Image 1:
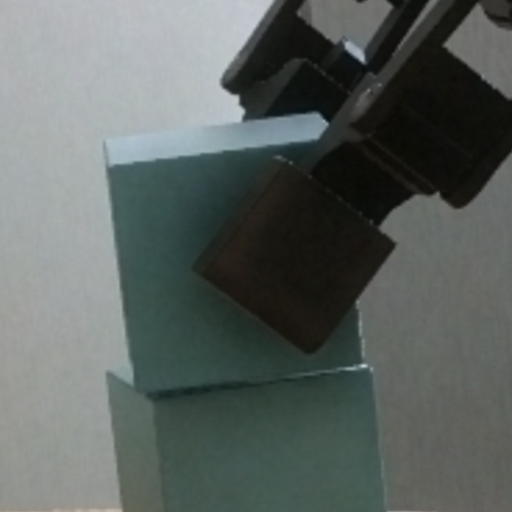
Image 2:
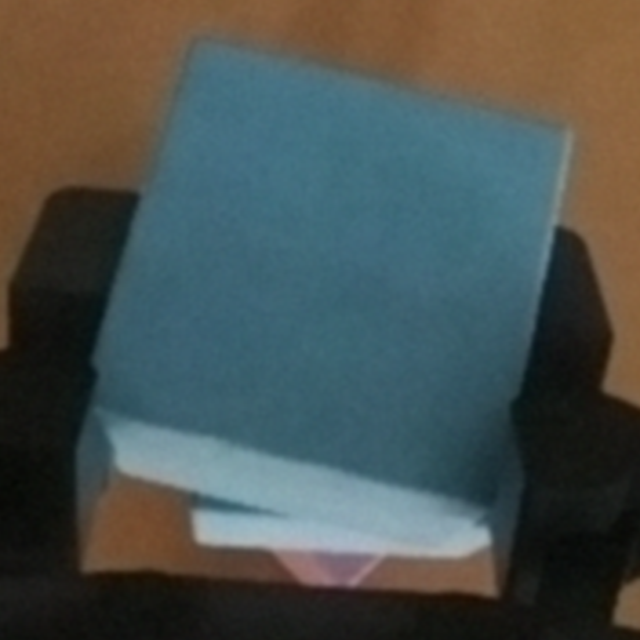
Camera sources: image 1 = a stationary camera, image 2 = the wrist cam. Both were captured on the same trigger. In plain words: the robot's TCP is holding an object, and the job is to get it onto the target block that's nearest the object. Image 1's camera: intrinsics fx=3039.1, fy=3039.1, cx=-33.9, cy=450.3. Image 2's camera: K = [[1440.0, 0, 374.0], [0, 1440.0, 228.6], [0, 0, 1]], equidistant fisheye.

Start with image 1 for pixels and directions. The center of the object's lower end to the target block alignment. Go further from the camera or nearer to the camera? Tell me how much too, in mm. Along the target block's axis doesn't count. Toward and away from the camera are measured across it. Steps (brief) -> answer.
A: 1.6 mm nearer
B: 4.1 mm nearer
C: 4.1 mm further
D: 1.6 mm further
Image 1: lower end at (242, 359), target block at (234, 367)
Image 2: lower end at (318, 356), target block at (363, 362)
Let g be the gap along the axis, d the offset away from image 1's camera, and s the offset to the right in image 1
s ≈ 1.1 mm
In image 1 it looks 1.0 mm out along the axis: 0.99 g + 0.16 d = 1.0
In image 2 it looks -3.9 mm across the axis (right is positive): 0.99 d + 0.15 s = -3.9
Solving: g = 1.7 mm, d = -4.1 mm
Final answer: C
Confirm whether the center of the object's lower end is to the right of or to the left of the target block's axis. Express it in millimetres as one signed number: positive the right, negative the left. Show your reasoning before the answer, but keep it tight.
Lower end at (242, 359), target block at (234, 367)
Gap along the axis ≈ 1.7 mm
Pushed straight on, it lands at (243, 371)
Its miss has a component of 8.3 px to the right
Scale that way ≈ 7.43 px/mm
Offset = 8.3 / 7.43 = 1.1 mm
Final answer: 1.1
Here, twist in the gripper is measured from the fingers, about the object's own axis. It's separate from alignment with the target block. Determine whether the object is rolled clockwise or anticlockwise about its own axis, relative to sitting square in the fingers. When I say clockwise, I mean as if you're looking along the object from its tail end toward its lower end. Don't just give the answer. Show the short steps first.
Across its lower end, its midline runs from (131, 372) to (353, 345)
Square in the fingers, that would run from (133, 376) to (349, 342)
So it's rolled about 10° clockwise
Final answer: Clockwise
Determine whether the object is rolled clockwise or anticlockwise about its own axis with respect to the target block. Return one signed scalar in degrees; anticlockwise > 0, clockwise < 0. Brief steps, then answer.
Across its lower end, its midline runs from (131, 372) to (353, 345)
Matched to the target block, that would run from (134, 376) to (348, 341)
So it's rolled about 11° clockwise
Final answer: -11
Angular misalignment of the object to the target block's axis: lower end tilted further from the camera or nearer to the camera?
Further
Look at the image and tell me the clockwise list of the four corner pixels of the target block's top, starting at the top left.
(102, 369), (310, 337), (374, 365), (152, 400)
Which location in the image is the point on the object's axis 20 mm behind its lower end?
(225, 212)
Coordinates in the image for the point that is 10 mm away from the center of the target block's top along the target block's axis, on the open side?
(226, 295)
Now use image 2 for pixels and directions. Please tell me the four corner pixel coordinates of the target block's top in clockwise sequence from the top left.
(212, 197), (523, 220), (519, 531), (189, 513)
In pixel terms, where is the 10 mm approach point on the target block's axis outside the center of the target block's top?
(375, 337)
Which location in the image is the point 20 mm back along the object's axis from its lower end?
(328, 298)
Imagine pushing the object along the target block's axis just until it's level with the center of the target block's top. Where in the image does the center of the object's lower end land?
(317, 360)
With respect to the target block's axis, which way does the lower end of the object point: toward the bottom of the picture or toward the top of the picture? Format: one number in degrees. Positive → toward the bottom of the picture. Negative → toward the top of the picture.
0
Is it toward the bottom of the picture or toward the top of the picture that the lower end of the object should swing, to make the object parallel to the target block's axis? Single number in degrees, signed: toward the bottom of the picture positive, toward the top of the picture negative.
0
